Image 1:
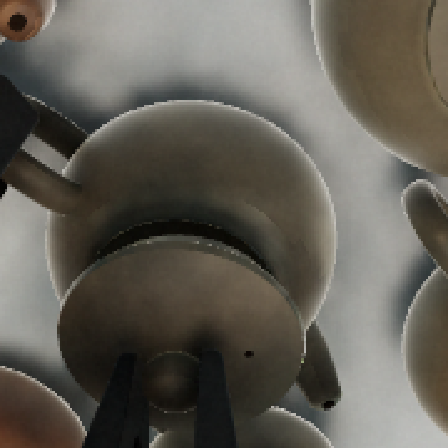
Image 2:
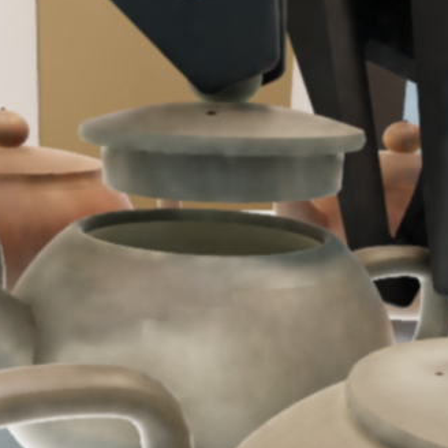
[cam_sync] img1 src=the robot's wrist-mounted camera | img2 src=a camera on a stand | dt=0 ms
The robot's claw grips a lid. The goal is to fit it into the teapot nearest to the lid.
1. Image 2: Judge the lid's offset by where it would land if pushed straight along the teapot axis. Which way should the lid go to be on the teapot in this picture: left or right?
left
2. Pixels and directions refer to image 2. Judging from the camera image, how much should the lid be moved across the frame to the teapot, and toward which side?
3 mm toward the left
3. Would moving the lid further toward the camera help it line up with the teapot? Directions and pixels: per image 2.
No
